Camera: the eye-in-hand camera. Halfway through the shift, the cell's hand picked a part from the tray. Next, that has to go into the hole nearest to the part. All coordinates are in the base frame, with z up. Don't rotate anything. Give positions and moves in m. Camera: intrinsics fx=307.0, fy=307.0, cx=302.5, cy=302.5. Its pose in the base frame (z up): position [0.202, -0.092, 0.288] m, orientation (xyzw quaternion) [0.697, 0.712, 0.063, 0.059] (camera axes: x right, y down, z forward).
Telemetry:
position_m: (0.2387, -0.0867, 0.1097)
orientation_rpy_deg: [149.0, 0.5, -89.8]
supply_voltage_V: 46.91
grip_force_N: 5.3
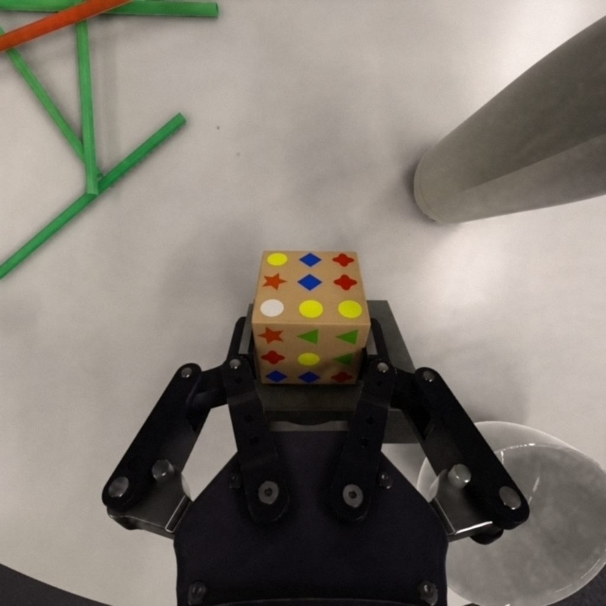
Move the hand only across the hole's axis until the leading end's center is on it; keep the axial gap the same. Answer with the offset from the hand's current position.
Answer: (-0.0012, 0.0031, -0.0024)
